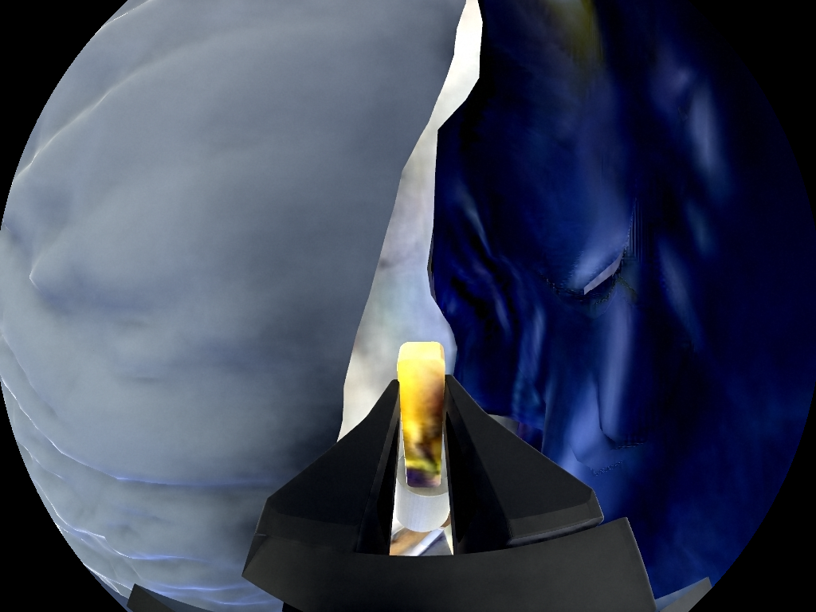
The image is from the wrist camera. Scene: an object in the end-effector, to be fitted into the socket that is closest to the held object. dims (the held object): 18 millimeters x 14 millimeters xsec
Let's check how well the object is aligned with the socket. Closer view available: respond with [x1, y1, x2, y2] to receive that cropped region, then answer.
[350, 410, 500, 560]
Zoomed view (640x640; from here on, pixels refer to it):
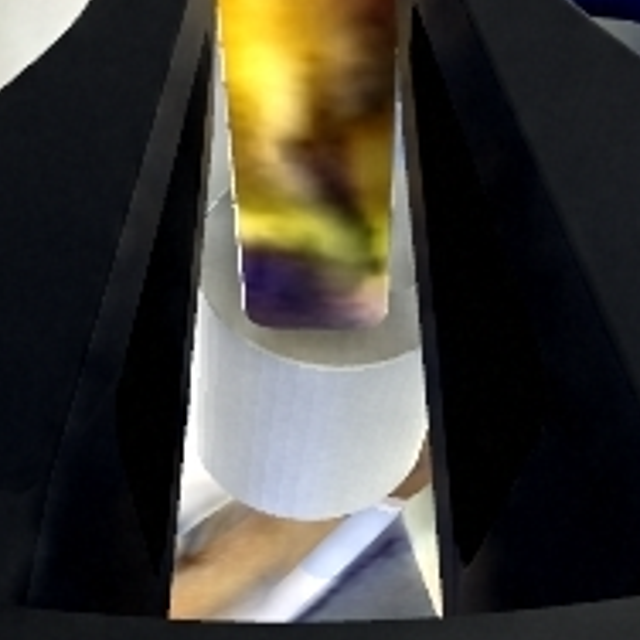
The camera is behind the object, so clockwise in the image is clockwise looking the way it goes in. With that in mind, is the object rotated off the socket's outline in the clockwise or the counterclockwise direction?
It's rotated off in the clockwise direction.
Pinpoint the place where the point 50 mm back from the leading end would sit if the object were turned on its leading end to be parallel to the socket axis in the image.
(354, 25)
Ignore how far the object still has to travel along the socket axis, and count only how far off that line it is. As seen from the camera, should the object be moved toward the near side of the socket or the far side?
far
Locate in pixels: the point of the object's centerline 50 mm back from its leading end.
(312, 27)
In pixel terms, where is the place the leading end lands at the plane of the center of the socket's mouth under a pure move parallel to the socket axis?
(313, 310)
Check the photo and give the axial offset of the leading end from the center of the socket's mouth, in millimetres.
4.9 mm
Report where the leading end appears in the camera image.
(317, 291)
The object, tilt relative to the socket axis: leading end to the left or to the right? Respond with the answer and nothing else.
right
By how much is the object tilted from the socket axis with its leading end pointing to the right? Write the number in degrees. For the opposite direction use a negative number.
5
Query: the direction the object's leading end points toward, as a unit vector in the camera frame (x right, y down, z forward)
[0.05, 0.93, 0.36]
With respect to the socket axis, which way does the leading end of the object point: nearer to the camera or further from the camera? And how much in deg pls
further, 1°
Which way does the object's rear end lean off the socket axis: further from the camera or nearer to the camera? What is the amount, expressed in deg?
nearer, 1°
